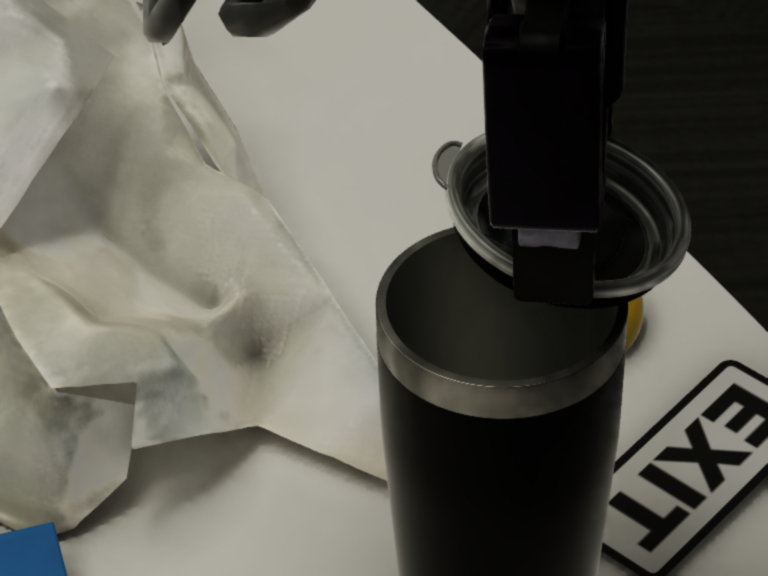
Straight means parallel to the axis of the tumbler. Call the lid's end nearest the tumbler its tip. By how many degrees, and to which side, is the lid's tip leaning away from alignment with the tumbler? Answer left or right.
12 degrees, left
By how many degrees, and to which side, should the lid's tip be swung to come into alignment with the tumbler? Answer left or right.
12 degrees, right
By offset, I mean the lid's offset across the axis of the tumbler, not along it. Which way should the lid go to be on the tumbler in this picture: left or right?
left
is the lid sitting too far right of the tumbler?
yes
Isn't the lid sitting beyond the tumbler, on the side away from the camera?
Yes
